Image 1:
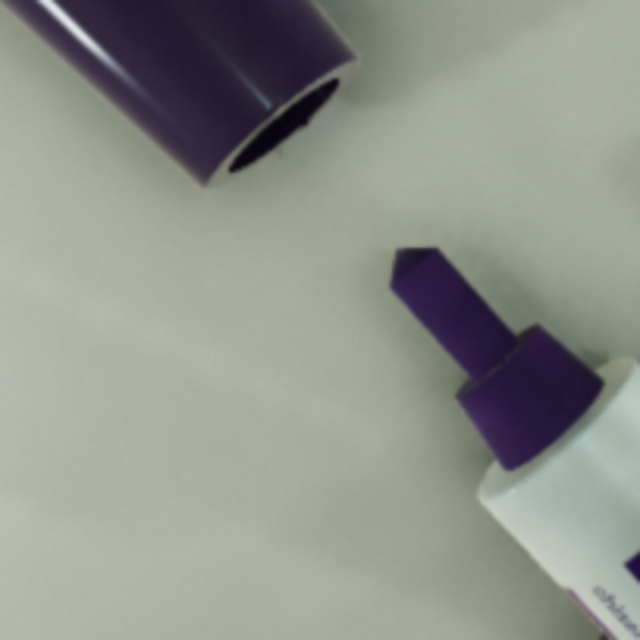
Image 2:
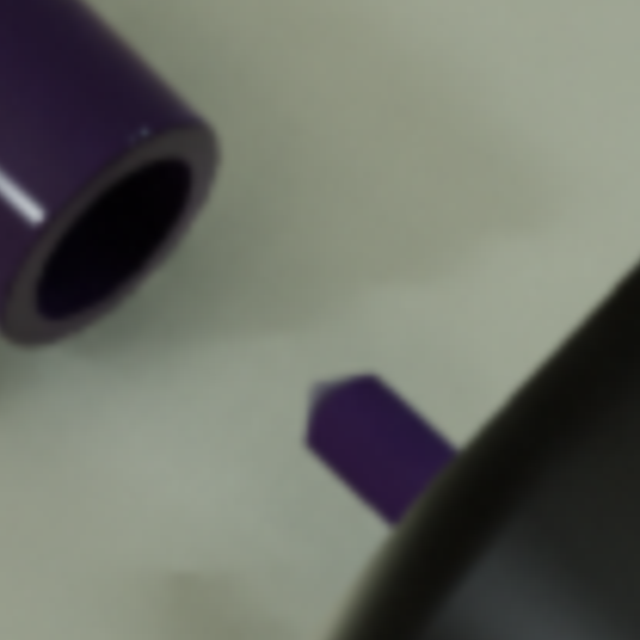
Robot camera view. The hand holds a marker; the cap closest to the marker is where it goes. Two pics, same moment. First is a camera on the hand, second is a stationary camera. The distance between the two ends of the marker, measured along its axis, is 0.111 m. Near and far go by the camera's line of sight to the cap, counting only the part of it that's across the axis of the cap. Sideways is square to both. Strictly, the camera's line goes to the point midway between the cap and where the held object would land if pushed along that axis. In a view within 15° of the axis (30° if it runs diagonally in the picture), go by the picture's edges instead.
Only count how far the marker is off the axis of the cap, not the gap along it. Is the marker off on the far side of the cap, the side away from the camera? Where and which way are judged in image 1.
No
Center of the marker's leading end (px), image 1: (395, 248)
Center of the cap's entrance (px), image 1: (285, 125)
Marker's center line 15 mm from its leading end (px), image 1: (521, 388)
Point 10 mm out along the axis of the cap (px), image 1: (373, 221)
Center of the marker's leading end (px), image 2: (311, 383)
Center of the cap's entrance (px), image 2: (114, 239)
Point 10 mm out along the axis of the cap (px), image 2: (254, 369)
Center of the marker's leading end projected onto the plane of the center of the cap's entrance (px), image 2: (128, 215)
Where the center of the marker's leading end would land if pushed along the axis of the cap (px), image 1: (280, 124)
